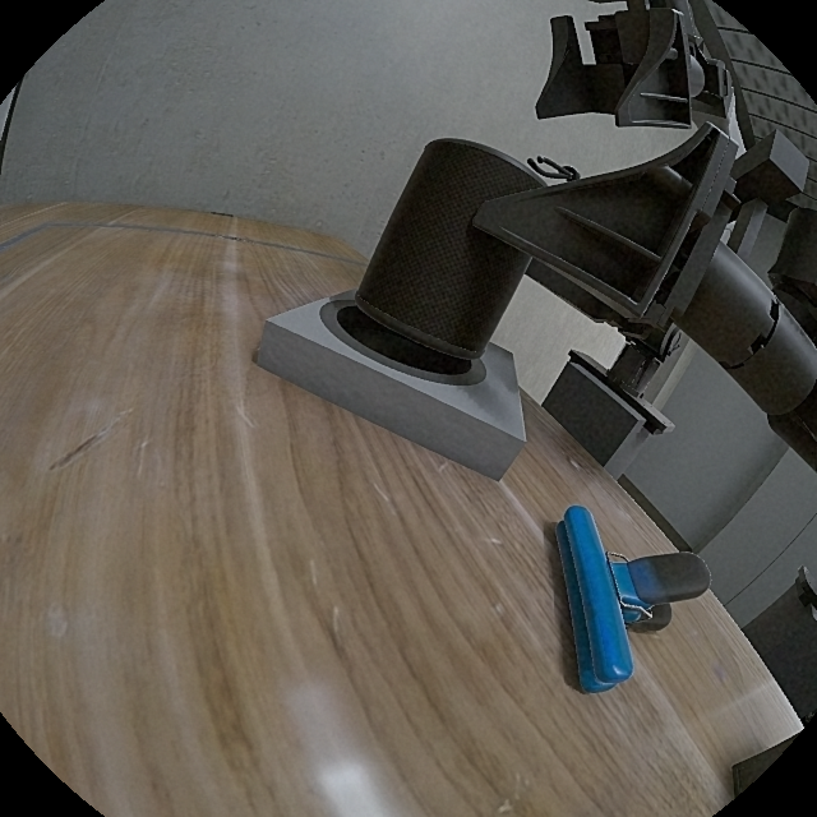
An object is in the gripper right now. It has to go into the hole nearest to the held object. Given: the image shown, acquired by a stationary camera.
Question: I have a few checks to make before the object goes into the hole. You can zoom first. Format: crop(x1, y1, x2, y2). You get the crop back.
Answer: crop(230, 0, 670, 440)
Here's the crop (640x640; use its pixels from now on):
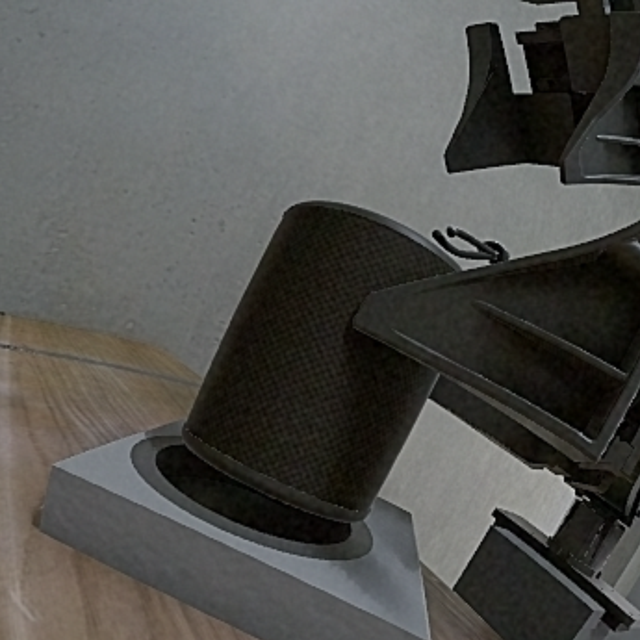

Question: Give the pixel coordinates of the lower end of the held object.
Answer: [272, 477]

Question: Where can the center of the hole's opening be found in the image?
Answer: [256, 487]

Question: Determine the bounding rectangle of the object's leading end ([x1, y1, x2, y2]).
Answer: [180, 436, 359, 525]

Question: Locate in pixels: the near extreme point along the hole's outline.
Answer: [239, 524]

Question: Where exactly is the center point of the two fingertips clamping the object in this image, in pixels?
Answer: [375, 336]

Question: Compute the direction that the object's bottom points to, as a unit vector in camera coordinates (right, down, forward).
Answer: [-0.41, 0.83, 0.38]

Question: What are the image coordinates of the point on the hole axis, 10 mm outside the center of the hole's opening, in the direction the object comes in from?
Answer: [265, 465]

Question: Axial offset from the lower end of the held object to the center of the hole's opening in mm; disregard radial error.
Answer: 4.8 mm

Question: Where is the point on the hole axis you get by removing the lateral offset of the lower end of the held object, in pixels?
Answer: [260, 477]

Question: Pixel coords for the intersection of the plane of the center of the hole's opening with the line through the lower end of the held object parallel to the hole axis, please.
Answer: [268, 487]

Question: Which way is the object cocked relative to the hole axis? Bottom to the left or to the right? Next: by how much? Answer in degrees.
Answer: 2.2° left

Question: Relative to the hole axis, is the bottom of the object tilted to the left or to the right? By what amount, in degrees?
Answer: 2.2° left

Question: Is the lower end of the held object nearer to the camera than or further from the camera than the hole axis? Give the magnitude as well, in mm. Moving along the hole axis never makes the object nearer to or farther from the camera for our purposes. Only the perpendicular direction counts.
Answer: Unclear from this view: probably between 2.0 mm further and 12.0 mm further. A closer look or another angle would help.

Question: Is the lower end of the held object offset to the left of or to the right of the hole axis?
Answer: right

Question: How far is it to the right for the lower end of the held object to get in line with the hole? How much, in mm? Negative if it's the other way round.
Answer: -4.2

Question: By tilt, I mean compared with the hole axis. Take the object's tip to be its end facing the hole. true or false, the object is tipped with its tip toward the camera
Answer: true

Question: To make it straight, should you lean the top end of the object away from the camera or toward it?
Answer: toward
